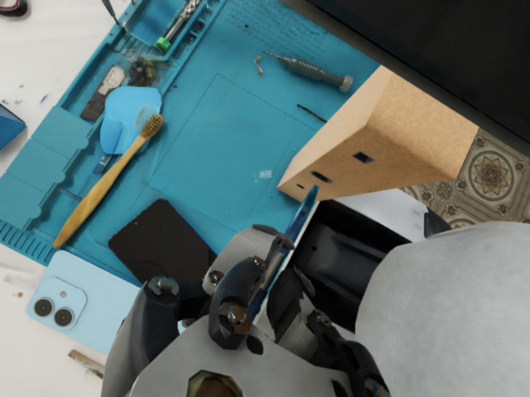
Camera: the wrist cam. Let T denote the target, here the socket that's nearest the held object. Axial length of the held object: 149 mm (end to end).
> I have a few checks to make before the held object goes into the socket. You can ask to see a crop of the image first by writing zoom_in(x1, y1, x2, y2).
zoom_in(260, 140, 360, 240)
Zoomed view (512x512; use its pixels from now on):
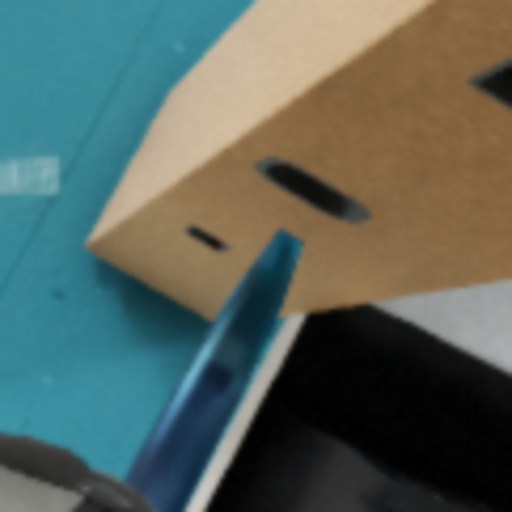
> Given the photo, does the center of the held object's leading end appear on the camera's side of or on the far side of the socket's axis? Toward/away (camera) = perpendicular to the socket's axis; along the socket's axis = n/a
camera's side
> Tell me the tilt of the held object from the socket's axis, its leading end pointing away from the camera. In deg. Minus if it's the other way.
-1
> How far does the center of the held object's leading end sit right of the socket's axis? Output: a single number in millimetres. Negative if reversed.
0.3
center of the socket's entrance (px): (312, 190)
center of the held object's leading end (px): (291, 235)
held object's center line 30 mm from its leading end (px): (179, 446)
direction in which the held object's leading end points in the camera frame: [0.48, -0.87, 0.09]
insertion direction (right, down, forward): [0.48, -0.87, 0.12]
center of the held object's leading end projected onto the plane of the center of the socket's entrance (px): (317, 185)
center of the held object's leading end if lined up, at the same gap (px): (286, 239)
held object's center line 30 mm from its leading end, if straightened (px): (179, 445)
